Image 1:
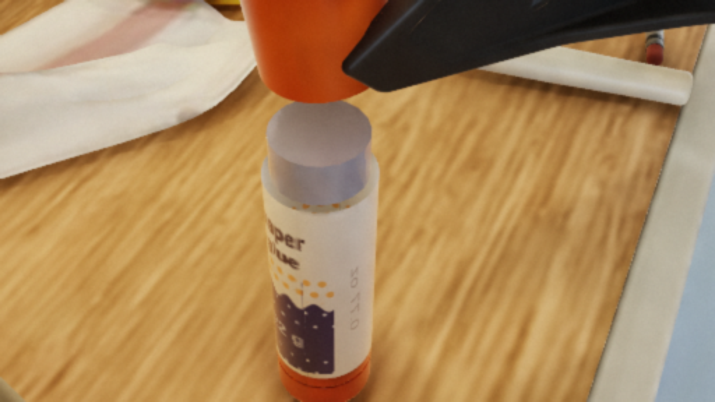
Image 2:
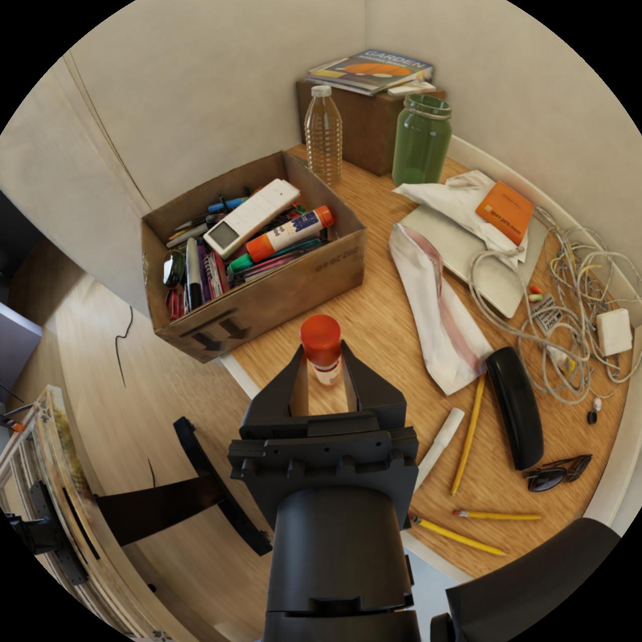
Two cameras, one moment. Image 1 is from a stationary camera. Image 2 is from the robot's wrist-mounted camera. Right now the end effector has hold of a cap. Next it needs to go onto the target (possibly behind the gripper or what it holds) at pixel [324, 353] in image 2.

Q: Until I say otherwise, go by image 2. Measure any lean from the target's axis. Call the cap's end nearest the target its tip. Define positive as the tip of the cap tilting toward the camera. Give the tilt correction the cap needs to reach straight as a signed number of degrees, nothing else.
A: -8.5
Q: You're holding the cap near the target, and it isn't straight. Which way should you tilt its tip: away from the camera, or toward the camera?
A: away
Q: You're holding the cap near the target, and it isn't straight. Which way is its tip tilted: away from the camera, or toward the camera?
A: toward
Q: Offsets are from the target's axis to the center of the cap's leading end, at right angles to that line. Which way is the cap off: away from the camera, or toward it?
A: toward
